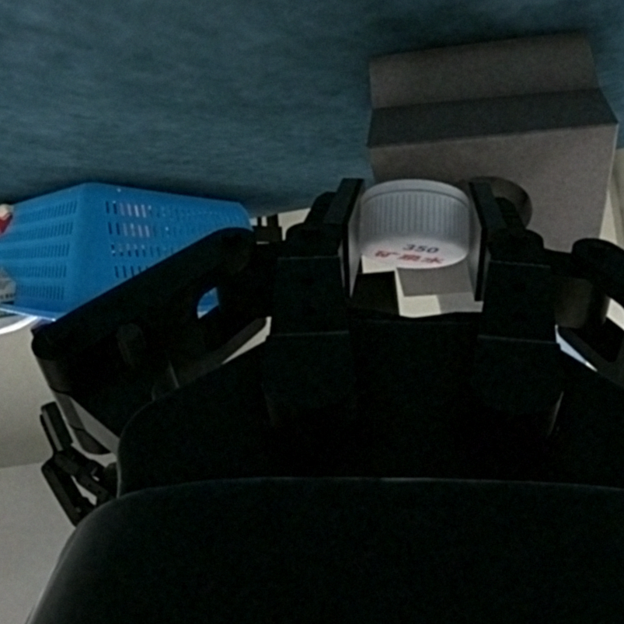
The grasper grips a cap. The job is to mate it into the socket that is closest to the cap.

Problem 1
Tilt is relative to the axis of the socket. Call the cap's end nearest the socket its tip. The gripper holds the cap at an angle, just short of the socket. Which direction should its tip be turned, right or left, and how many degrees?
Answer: Left, 2.5 degrees
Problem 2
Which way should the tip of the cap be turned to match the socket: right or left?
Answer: Left
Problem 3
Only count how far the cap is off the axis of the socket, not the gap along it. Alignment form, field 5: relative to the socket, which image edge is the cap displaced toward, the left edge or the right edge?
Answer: Left edge
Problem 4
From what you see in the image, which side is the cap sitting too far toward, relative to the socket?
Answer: The left
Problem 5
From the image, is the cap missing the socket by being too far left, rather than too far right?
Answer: Yes
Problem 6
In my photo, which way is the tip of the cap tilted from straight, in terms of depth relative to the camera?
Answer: Toward the camera
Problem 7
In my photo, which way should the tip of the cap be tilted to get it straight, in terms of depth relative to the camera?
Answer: Away from the camera
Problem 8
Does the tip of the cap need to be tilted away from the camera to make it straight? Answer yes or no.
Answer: yes
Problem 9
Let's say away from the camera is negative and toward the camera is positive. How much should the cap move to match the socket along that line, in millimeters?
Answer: -24.0 mm
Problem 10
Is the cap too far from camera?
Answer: No
